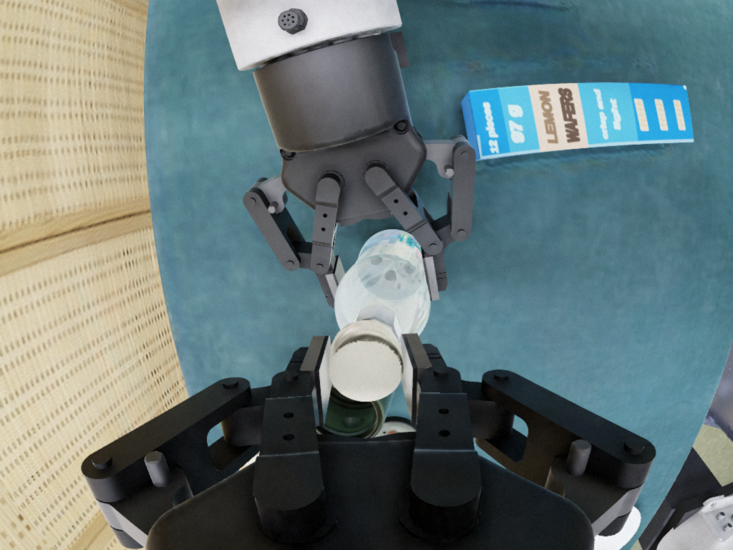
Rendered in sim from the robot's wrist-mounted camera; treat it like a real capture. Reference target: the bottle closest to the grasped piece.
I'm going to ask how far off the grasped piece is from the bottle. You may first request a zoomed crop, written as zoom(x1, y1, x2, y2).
zoom(320, 270, 430, 380)
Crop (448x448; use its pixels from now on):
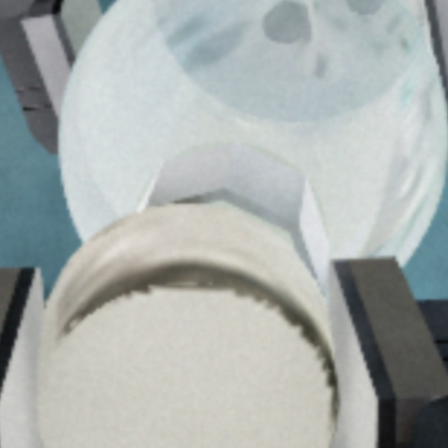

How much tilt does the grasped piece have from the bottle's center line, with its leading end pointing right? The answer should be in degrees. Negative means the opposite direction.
-8

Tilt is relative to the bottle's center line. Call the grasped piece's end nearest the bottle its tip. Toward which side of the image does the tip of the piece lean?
Left

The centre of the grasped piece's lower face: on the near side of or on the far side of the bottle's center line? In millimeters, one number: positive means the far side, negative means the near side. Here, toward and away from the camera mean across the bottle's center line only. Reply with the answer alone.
-2

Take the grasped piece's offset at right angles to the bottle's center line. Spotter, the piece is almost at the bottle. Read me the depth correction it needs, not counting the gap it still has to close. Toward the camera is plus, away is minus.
-2 mm

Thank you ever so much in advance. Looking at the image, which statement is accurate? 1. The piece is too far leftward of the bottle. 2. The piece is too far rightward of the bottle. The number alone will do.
1

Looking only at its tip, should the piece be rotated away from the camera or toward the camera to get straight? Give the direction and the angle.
Toward the camera, 3°
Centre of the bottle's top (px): x=216, y=287
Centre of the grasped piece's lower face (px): x=185, y=328
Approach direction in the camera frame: [0.13, -0.28, 0.95]
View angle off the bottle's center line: 27 degrees
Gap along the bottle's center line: 16 mm
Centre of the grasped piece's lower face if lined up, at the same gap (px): x=199, y=350
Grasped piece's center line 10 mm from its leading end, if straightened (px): x=172, y=373
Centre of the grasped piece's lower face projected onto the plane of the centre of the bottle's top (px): x=203, y=265
